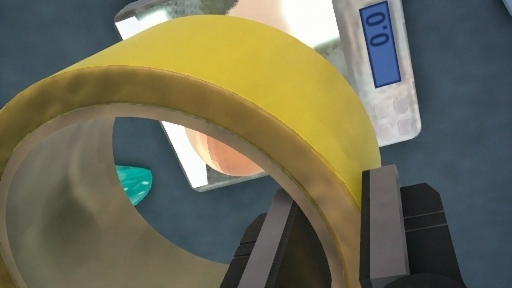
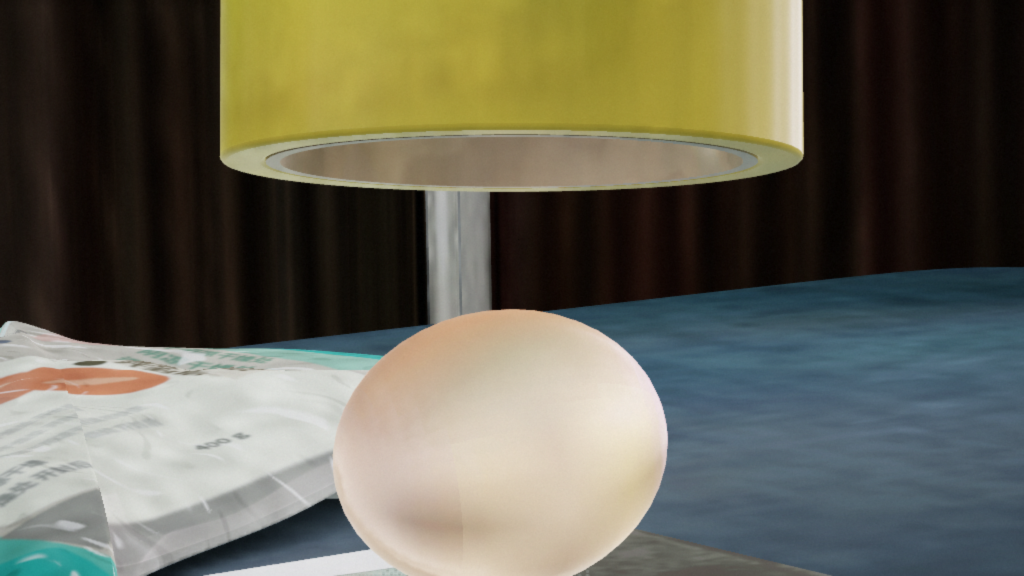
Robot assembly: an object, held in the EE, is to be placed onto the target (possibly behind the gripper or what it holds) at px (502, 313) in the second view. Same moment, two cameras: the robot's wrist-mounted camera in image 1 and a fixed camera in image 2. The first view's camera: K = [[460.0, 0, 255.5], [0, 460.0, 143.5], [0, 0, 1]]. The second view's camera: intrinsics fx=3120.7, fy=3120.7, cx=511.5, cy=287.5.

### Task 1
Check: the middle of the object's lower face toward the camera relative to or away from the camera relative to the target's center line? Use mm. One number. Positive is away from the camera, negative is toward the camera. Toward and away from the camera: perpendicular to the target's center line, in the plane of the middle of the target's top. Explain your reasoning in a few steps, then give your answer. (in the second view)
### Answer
The second view: leading end at (511, 163), target at (502, 313)
The first view: leading end at (223, 169), target at (234, 137)
Let g be the gap along the axis, d the offset away from the second view's camera, and s the offset to the right in the second view
s ≈ 2.5 mm
In the second view it looks 26.2 mm out along the axis: 0.99 g + 0.13 d = 26.2
In the first view it looks -1.4 mm across the axis (right is positive): -1.0 d + 0.06 s = -1.4
Solving: g = 26.3 mm, d = 1.5 mm
Answer: +1.5

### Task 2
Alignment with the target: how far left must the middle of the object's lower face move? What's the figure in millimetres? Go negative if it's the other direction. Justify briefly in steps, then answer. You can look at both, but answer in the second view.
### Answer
Leading end at (511, 163), target at (502, 313)
Gap along the axis ≈ 26.2 mm
Pushed straight on, it lands at (516, 311)
Its miss has a component of 14.2 px right
Scale that way ≈ 5.67 px/mm
Offset = 14.2 / 5.67 = 2.5 mm
Answer: +2.5

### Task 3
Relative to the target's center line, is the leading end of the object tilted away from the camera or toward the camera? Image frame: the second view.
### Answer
toward

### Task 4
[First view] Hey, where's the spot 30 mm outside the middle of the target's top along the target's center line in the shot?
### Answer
(225, 183)

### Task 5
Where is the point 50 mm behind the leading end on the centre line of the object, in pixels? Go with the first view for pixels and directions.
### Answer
(162, 269)

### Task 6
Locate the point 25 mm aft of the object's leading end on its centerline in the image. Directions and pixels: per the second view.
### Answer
(511, 22)

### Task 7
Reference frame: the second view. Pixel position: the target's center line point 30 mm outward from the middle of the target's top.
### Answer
(496, 143)

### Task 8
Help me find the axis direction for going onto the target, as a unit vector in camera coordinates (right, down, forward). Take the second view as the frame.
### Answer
[0.03, 0.99, 0.12]

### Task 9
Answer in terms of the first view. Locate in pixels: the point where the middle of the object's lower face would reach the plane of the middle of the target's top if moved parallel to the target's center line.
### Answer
(231, 131)

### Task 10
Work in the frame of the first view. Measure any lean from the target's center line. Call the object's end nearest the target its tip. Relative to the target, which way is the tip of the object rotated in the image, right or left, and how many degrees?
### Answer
Right, 10 degrees
